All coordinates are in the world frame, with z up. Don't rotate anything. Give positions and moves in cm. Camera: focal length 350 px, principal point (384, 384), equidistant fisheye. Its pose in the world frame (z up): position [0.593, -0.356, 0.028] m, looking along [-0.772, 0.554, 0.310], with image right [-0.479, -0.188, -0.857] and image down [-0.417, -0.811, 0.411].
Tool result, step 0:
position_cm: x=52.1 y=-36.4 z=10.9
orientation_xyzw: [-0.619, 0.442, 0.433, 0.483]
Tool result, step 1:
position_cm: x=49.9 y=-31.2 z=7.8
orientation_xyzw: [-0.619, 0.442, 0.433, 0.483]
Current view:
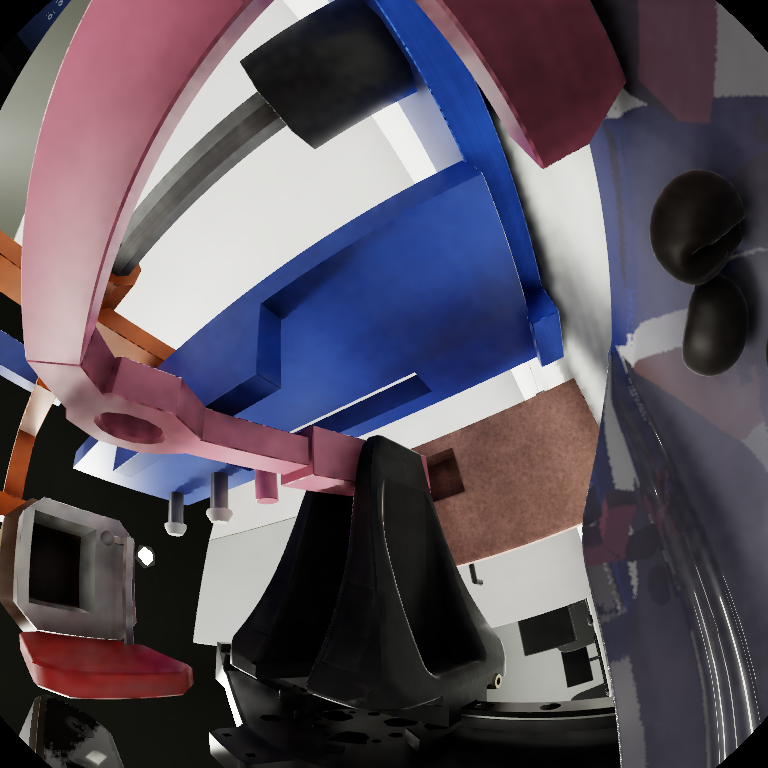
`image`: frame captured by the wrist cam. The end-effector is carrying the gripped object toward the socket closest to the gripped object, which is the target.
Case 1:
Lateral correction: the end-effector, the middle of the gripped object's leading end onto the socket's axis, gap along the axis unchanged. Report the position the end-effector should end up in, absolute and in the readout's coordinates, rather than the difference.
x=49.9 y=-31.0 z=7.4
